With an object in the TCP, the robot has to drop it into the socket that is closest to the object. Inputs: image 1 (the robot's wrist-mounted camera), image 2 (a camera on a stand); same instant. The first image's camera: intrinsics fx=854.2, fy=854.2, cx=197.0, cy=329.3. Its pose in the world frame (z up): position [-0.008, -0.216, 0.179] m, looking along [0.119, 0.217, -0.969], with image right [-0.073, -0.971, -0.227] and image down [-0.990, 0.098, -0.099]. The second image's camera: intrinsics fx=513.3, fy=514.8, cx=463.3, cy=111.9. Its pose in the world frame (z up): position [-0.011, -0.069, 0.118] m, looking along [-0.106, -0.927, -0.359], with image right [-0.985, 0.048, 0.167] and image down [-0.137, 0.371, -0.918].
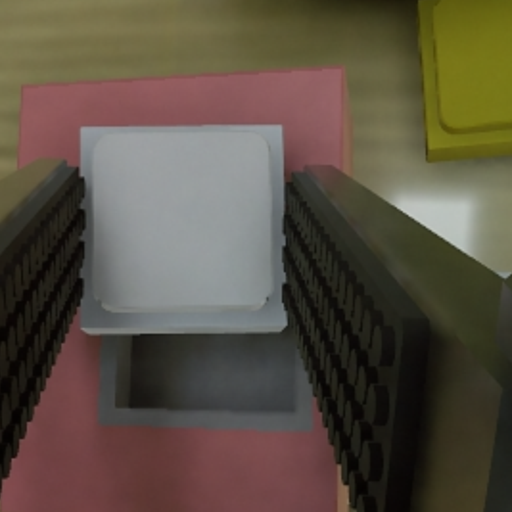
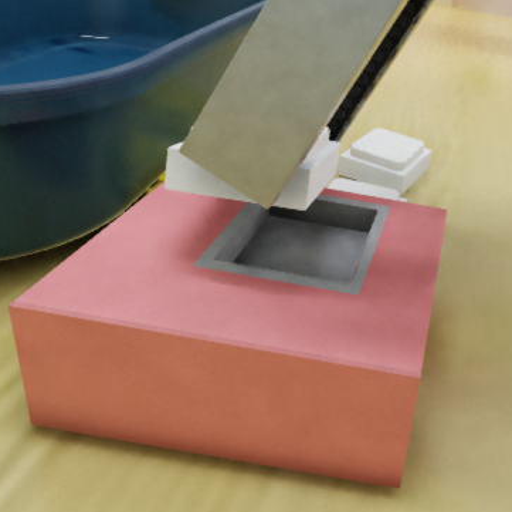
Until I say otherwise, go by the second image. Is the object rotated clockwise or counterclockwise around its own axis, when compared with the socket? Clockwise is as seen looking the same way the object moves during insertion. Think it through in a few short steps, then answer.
Across its leading end, its midline runs from [197, 171] to [322, 191]
Matched to the socket, that would run from [199, 170] to [321, 191]
So it's rolled about 3° counterclockwise
Answer: counterclockwise
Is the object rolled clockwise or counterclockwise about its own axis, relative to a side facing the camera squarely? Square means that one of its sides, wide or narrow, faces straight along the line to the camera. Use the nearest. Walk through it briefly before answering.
Across its leading end, its midline runs from [197, 171] to [322, 191]
Square to the camera, that would run from [191, 177] to [324, 185]
So it's rolled about 18° clockwise
Answer: clockwise
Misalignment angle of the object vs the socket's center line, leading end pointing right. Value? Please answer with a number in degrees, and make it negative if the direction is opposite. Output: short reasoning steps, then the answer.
Leading end at [260, 181]
10 mm back along its center line: [265, 142]
If it were straight, that would be at [261, 145]
The difference has a component of 3.2 px right
At about 4.35 px/mm, that's 3.2 / 4.35 = 0.7 mm
Its tail end leans asin(0.7 / 10) = 4° that way, so its leading end points left
Answer: -4
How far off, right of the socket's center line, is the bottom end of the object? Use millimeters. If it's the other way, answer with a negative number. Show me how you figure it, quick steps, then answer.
Leading end at [260, 181], socket at [304, 232]
Gap along the axis ≈ 13.5 mm
Pushed straight in, it lands at [259, 226]
Its miss has a component of 45.8 px left
Scale that way ≈ 4.05 px/mm
Offset = 45.8 / 4.05 = 11.3 mm
Answer: -11.3
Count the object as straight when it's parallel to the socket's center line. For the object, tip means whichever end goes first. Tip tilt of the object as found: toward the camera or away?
As found, the tip is tilted 13° toward the camera.
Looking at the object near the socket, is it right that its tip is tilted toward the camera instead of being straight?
Yes
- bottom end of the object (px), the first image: [183, 238]
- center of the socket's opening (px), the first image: [205, 318]
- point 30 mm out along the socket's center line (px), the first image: [159, 295]
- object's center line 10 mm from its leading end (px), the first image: [182, 224]
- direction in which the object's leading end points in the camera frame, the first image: [-0.01, 0.10, 0.99]
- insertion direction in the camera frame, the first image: [0.23, 0.10, 0.97]
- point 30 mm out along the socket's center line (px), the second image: [311, 128]
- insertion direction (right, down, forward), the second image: [-0.17, 0.92, 0.36]
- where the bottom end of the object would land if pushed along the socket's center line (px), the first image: [201, 253]
